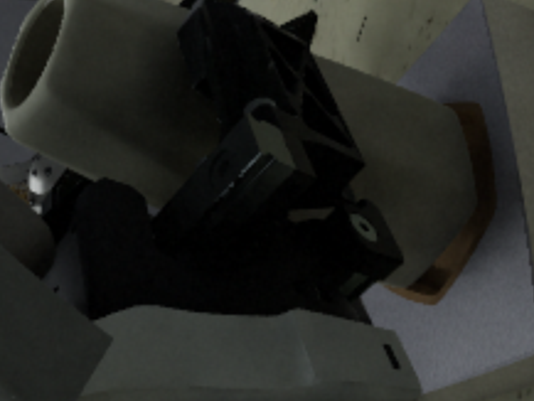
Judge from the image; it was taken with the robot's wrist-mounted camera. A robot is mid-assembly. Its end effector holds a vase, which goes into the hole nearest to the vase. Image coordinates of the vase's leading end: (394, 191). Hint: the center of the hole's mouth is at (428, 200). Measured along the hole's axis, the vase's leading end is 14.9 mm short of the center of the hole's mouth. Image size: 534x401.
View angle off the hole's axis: 58°
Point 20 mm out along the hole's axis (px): (383, 190)
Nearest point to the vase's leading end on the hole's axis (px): (395, 192)
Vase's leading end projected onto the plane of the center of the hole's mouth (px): (427, 199)
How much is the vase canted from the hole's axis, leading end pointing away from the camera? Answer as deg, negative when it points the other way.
22
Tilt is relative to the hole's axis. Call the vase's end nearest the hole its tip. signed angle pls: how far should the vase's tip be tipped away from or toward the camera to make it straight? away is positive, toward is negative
-22°
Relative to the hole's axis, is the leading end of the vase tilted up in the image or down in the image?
Down
